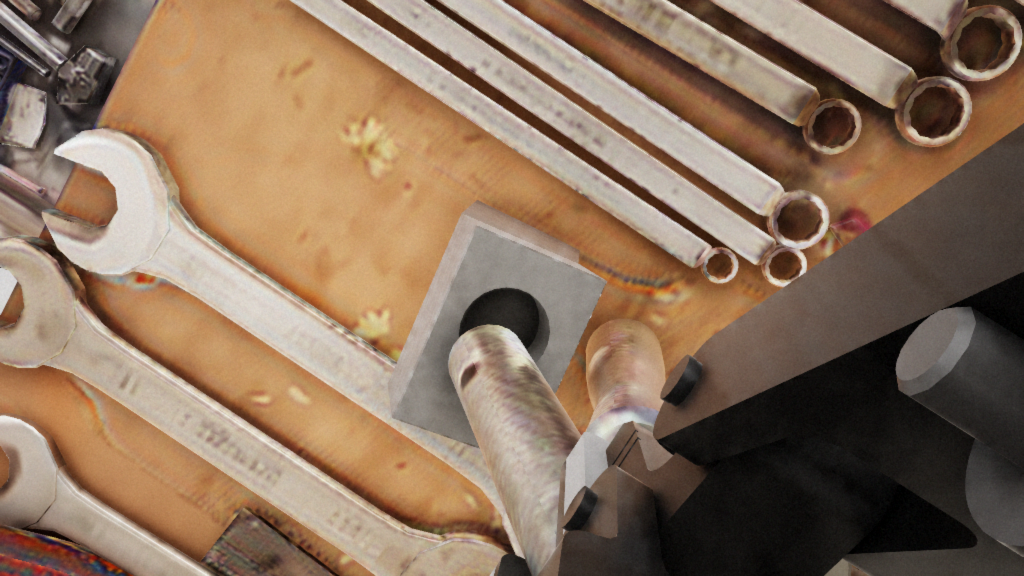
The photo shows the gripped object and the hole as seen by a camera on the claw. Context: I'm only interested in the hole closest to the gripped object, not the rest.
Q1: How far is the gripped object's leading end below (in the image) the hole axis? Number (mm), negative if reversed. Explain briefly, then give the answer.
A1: Leading end at (487, 361), hole at (504, 332)
Gap along the axis ≈ 5.2 mm
Pushed straight in, it lands at (483, 355)
Its miss has a component of 21.8 px down in the image
Scale that way ≈ 3.77 px/mm
Offset = 21.8 / 3.77 = 5.8 mm
Final answer: +5.8

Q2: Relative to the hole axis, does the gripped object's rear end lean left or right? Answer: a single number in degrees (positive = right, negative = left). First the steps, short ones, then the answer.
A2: Leading end at (487, 361)
50 mm back along its center line: (538, 460)
If it were straight, that would be at (530, 437)
The difference has a component of 8.6 px right
At about 5.16 px/mm, that's 8.6 / 5.16 = 1.7 mm
Its rear end leans asin(1.7 / 50) = 2° that way, so its leading end points left
Final answer: +2

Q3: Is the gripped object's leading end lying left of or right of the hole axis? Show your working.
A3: Leading end at (487, 361), hole at (504, 332)
Gap along the axis ≈ 5.2 mm
Pushed straight in, it lands at (483, 355)
Its miss has a component of 21.2 px left
Scale that way ≈ 3.85 px/mm
Offset = 21.2 / 3.85 = 5.5 mm
Final answer: Left

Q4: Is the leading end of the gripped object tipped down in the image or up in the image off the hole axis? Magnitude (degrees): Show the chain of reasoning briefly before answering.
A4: Leading end at (487, 361)
50 mm back along its center line: (538, 460)
If it were straight, that would be at (530, 437)
The difference has a component of 23.9 px down in the image
At about 4.95 px/mm, that's 23.9 / 4.95 = 4.8 mm
Its rear end leans asin(4.8 / 50) = 6° that way, so its leading end points up in the image
Final answer: Up, 6°
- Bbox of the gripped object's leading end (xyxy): [447, 324, 525, 397]
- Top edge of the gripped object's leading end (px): (487, 324)
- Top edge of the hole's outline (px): (504, 287)
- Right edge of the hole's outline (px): (550, 330)
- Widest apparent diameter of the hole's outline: 93 px
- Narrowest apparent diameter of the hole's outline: 88 px
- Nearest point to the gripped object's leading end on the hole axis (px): (508, 338)
